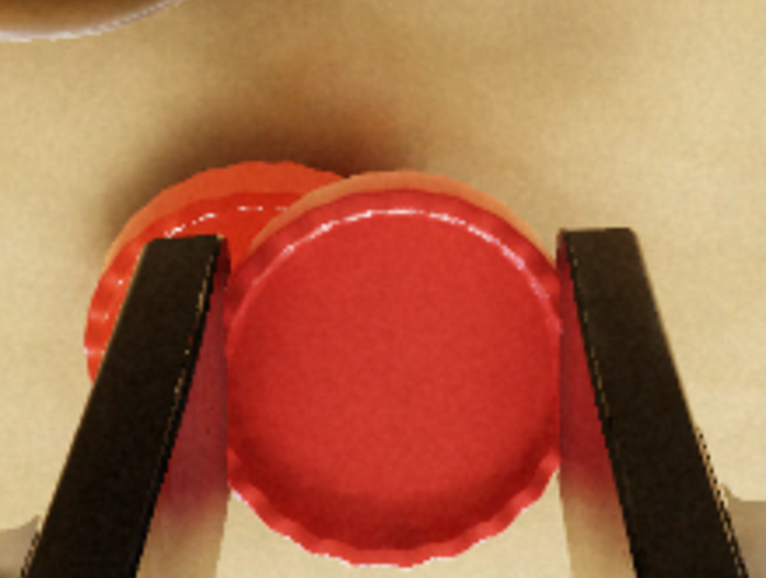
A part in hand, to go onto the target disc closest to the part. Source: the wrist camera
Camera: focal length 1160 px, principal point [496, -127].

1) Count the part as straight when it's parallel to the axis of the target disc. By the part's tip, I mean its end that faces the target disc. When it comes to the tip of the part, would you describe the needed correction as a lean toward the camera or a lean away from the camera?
Toward
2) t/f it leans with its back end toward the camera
true
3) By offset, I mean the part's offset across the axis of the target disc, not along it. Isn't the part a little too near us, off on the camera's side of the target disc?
Yes
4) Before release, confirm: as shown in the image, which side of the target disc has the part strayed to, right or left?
Right
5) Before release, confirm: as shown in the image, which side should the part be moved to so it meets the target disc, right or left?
Left
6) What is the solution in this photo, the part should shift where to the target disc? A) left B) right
A
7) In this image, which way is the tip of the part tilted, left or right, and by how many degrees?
Right, 4 degrees
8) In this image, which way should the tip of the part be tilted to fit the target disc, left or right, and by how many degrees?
Left, 4 degrees
